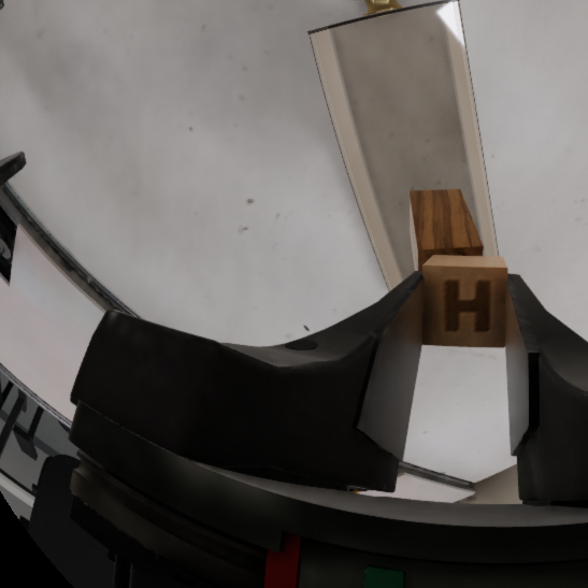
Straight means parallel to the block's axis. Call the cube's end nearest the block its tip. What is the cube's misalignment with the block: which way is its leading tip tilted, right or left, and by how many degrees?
Right, 6.5 degrees
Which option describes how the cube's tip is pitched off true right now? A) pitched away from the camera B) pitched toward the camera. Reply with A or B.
A
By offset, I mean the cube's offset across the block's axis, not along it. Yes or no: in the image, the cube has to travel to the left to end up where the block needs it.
Yes
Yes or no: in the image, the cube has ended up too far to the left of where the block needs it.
No
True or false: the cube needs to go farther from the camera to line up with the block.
True
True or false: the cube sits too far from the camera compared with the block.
False
